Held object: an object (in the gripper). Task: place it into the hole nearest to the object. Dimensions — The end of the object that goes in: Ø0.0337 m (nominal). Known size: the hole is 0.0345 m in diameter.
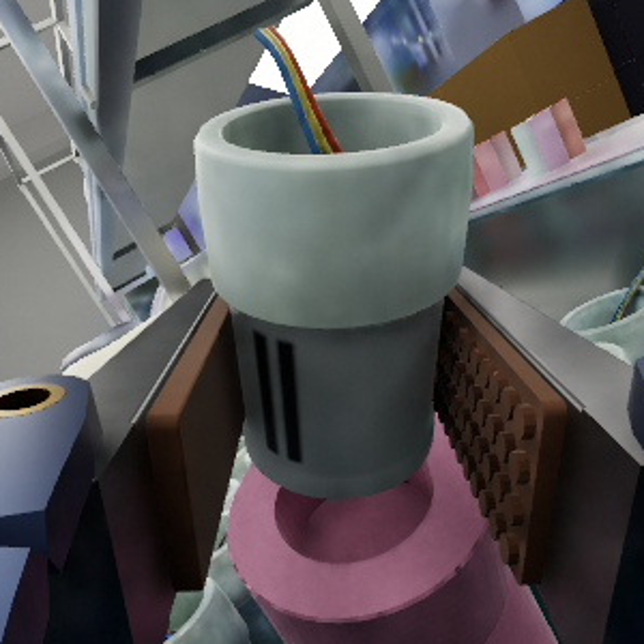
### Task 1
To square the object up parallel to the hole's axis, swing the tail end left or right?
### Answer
left
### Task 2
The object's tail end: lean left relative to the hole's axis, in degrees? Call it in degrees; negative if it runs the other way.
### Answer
-15
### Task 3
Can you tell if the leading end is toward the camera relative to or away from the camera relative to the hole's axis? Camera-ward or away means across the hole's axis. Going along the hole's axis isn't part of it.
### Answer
toward
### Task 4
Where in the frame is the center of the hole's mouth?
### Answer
(351, 492)
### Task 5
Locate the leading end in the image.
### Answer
(337, 430)
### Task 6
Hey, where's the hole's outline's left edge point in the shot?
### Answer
(275, 522)
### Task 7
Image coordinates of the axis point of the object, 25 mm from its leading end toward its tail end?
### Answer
(334, 310)
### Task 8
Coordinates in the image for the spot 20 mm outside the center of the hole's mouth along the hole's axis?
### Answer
(323, 424)
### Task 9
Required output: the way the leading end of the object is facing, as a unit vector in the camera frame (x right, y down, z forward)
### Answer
[0.06, 0.79, 0.61]
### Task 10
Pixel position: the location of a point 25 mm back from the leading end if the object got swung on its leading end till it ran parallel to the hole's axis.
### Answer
(292, 318)
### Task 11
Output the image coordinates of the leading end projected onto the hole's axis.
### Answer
(320, 418)
